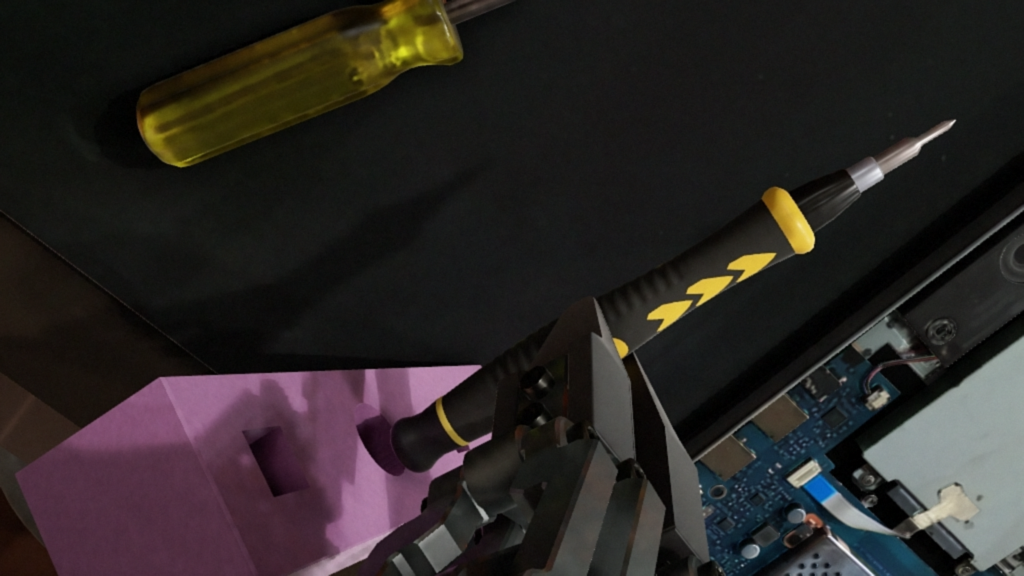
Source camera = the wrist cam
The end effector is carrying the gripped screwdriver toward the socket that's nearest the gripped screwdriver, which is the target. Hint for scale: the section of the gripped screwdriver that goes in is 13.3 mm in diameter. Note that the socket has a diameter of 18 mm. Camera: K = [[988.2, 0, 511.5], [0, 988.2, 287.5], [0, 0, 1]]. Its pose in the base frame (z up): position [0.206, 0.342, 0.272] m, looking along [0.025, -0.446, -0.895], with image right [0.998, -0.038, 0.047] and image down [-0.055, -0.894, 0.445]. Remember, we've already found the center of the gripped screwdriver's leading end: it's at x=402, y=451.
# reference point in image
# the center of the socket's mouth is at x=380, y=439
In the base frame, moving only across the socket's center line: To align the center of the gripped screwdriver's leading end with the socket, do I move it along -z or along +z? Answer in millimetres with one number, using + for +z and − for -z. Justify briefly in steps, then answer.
Move toward the bottom of the picture ≈ -4.9 mm, along [0.47, -0.75, 0.47]
Move to the far side ≈ -4.4 mm, along [0.25, -0.40, -0.88]
z: -4.9 × 0.47 + -4.4 × -0.88 = 1.6 mm
=> 1.6

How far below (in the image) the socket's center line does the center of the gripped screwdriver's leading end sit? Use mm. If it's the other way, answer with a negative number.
4.9

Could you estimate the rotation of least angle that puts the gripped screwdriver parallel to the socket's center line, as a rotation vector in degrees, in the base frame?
[0, 1, 0]

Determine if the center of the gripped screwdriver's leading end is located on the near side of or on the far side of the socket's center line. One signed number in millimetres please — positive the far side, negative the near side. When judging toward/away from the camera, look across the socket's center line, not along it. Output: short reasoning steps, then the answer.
Leading end at x=402, y=451, socket at x=380, y=439
Gap along the axis ≈ 1.1 mm
Pushed straight in, it lands at x=398, y=454
Its miss has a component of 7.9 px to the far side
Scale that way ≈ 1.81 px/mm
Offset = 7.9 / 1.81 = 4.4 mm
=> 4.4

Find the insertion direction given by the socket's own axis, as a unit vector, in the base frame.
[-0.85, -0.53, 0.00]

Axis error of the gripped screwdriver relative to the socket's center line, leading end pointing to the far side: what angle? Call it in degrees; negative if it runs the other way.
1
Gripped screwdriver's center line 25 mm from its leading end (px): x=494, y=396
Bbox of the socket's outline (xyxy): [354, 402, 405, 476]
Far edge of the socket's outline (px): x=394, y=431
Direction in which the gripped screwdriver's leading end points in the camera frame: [-0.82, 0.52, 0.23]
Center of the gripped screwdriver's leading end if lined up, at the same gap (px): x=384, y=436
